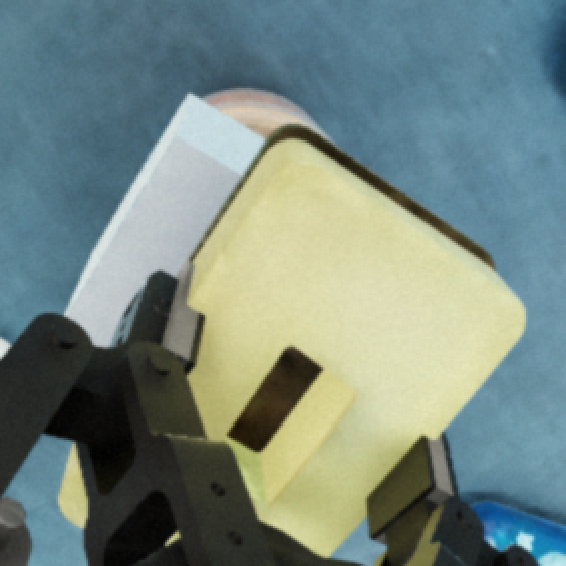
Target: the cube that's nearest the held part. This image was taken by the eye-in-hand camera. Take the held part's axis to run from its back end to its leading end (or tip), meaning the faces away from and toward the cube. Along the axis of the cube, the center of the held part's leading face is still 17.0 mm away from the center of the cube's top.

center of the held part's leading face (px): (276, 356)
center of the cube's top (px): (219, 305)
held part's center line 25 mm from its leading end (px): (282, 407)
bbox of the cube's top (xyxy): [51, 133, 395, 447]
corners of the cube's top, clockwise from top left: (174, 133), (395, 265), (258, 447), (51, 340)
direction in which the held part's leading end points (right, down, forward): [-0.03, -0.33, 0.94]
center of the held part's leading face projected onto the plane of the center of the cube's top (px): (272, 327)
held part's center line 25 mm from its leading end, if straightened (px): (282, 407)
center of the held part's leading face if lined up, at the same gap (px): (218, 333)
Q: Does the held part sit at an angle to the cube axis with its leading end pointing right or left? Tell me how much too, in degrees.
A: left, 0.1°
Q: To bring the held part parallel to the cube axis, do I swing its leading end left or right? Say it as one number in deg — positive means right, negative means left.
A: 0.1
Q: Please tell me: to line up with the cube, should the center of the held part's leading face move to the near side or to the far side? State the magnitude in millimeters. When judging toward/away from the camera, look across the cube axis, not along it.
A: near side, 7.7 mm
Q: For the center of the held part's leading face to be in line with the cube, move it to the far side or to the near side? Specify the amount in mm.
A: near side, 7.7 mm
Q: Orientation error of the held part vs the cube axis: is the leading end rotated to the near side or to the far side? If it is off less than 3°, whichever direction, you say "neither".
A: neither
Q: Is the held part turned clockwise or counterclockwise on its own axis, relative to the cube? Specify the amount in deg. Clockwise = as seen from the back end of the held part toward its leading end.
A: clockwise, 0.7°
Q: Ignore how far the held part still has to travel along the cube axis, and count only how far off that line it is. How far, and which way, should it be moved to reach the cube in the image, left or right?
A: 14.4 mm left
